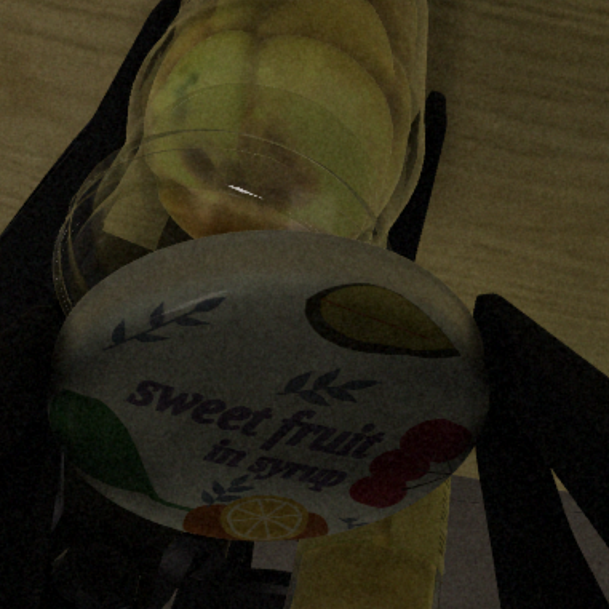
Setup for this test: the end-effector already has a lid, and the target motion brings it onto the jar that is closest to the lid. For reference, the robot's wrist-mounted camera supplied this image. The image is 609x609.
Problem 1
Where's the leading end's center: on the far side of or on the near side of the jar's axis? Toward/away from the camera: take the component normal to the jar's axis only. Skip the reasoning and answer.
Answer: near side
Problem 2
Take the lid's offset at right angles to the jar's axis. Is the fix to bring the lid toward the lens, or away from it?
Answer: Away from the lens, 5.1 mm.
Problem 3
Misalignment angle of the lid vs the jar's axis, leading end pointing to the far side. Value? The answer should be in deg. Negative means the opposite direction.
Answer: 3
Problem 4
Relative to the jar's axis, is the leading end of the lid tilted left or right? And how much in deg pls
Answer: left, 11°
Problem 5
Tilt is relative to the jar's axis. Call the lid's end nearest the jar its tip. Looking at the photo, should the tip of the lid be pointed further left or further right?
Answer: It should be pointed further right.
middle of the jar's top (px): (210, 316)
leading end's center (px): (268, 391)
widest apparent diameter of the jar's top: 342 px
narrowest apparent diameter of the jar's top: 228 px
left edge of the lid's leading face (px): (52, 356)
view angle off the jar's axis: 48°
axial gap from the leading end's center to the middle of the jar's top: 15.0 mm
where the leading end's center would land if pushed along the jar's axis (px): (288, 316)
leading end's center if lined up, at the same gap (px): (184, 389)
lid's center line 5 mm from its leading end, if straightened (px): (260, 419)
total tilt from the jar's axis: 12°
